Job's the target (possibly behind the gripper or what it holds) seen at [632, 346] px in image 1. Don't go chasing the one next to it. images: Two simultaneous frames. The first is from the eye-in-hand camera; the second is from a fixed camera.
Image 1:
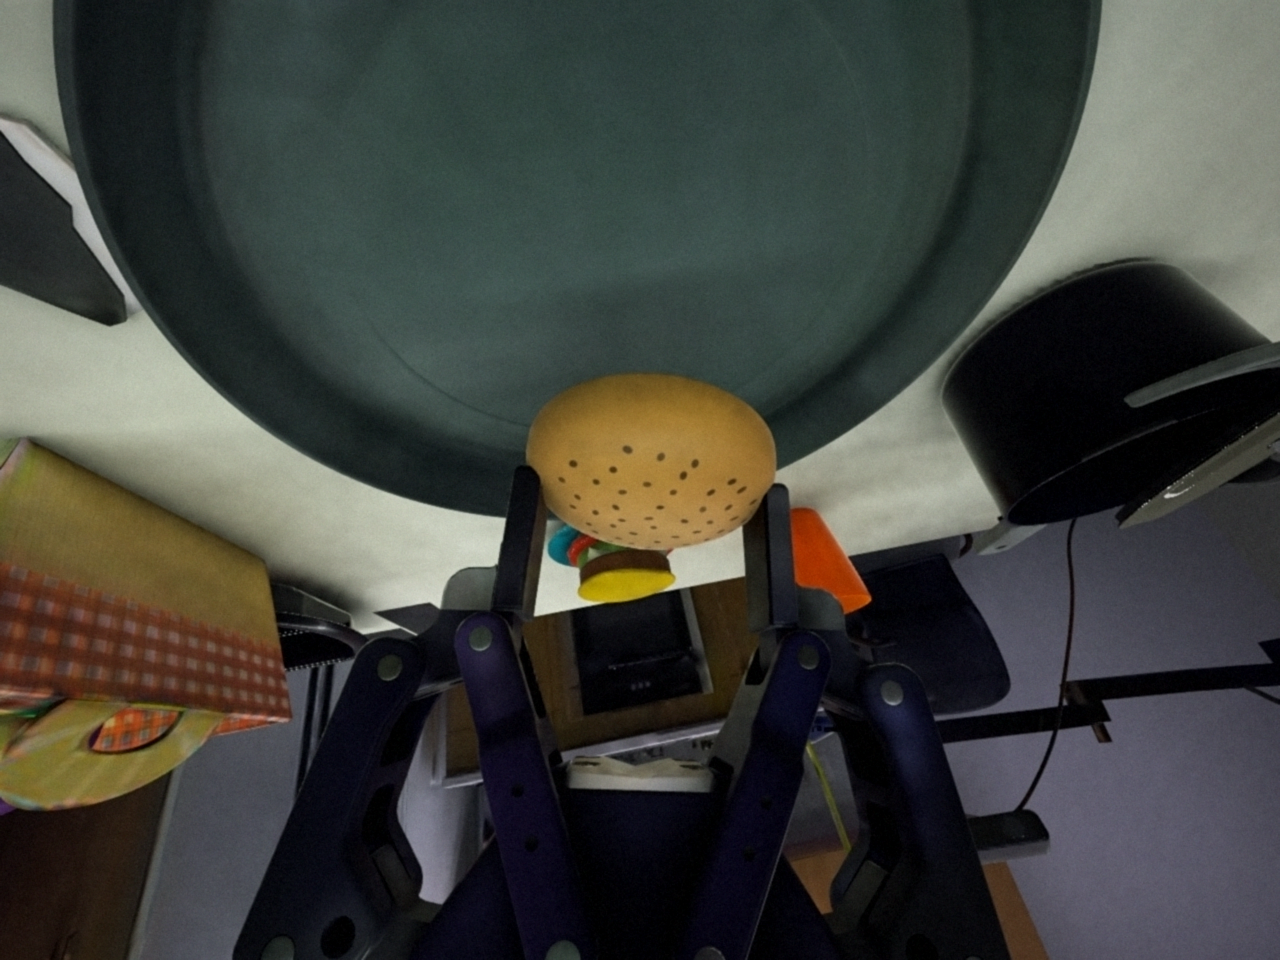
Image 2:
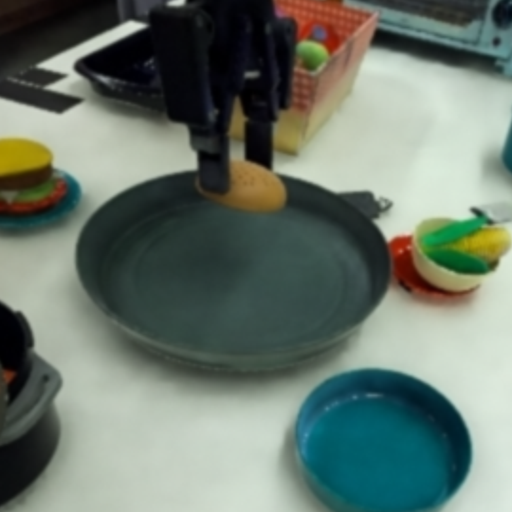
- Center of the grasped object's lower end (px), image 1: x=651, y=456
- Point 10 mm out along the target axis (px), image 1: x=637, y=369
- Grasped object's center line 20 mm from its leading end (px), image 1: x=646, y=517
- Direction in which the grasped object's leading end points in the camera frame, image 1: [0.08, -0.83, 0.56]
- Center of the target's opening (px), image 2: x=242, y=243
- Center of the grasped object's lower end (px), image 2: x=241, y=194
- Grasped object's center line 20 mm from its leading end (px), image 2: x=245, y=167
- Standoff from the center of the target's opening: 42 mm
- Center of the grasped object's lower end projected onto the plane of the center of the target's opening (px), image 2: x=242, y=242
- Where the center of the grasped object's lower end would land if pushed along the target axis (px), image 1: x=627, y=349
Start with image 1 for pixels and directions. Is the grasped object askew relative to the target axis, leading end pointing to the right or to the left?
Right
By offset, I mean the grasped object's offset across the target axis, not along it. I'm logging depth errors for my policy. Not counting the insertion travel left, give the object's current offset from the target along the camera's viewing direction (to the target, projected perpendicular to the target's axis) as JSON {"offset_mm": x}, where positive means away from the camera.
{"offset_mm": 1}
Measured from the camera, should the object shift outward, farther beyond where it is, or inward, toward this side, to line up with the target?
Inward
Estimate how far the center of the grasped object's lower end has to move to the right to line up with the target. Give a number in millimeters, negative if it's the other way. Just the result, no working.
2
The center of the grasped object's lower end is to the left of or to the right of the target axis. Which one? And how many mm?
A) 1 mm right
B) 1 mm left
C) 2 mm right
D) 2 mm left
D
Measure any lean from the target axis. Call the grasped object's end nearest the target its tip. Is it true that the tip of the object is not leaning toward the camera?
Yes
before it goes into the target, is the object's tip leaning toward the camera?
no
